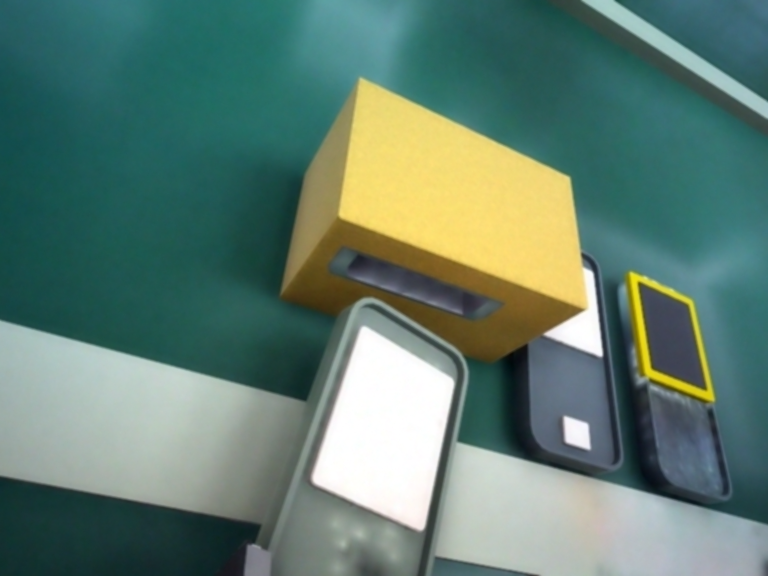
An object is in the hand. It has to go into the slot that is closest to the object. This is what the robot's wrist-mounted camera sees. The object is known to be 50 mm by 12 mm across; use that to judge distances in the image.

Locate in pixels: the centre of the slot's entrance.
(416, 287)
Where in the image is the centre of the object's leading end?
(408, 329)
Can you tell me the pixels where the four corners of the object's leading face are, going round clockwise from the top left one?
(351, 304), (370, 293), (463, 352), (442, 360)
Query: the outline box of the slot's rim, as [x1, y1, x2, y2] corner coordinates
[345, 256, 489, 313]
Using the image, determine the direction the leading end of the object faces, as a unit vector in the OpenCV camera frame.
[0.25, -0.80, 0.54]
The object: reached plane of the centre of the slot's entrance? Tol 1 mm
no
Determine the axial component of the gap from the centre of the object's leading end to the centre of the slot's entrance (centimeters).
1.47
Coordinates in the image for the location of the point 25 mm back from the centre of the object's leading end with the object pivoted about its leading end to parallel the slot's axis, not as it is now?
(404, 398)
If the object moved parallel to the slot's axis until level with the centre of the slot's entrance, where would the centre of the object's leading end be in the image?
(410, 292)
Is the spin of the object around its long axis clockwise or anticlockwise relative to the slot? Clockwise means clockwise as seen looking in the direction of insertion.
clockwise
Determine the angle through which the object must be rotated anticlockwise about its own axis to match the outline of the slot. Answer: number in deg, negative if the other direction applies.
9
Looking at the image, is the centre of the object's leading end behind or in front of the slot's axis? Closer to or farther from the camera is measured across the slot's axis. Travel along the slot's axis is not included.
behind
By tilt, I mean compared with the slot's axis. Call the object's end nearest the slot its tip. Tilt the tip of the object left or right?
Left
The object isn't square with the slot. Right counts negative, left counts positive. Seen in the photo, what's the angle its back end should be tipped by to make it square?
-10°
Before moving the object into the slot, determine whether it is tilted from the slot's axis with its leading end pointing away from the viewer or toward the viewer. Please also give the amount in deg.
2° away
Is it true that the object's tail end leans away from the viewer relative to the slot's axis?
no
